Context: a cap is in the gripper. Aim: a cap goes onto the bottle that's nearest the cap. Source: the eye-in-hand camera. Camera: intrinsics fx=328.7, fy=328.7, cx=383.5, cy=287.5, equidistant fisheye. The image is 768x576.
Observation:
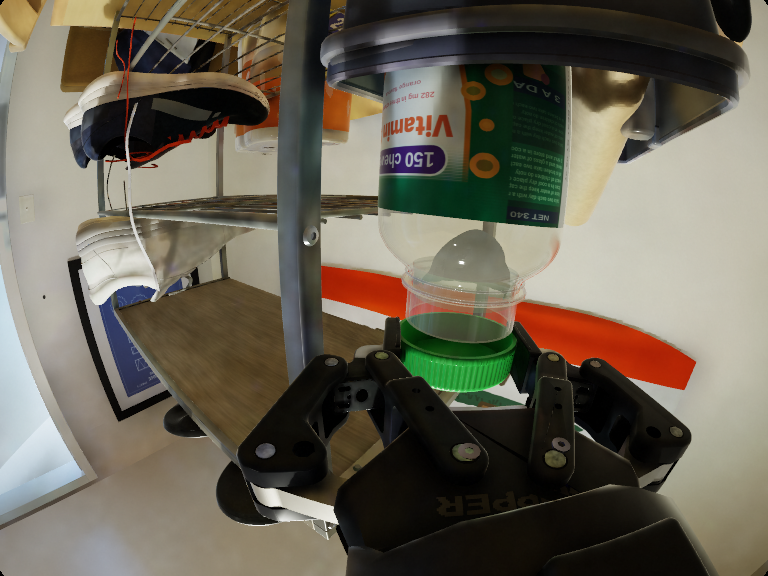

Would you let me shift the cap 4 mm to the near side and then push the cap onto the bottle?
No. Tilt the cap's rear end 3° to the far side, pivoting on its leading end. Then make that move, and guide it straight on.
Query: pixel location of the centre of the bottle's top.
(459, 319)
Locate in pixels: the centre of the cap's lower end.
(456, 331)
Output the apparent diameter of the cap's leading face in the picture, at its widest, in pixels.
123 px
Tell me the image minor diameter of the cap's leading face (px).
46 px
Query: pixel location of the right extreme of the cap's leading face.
(517, 337)
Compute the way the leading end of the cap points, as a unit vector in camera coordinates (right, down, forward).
[0.03, -0.97, -0.25]
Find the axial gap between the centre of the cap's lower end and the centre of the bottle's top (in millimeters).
8 mm
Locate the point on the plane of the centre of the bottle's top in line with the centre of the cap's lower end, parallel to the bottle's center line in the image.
(458, 316)
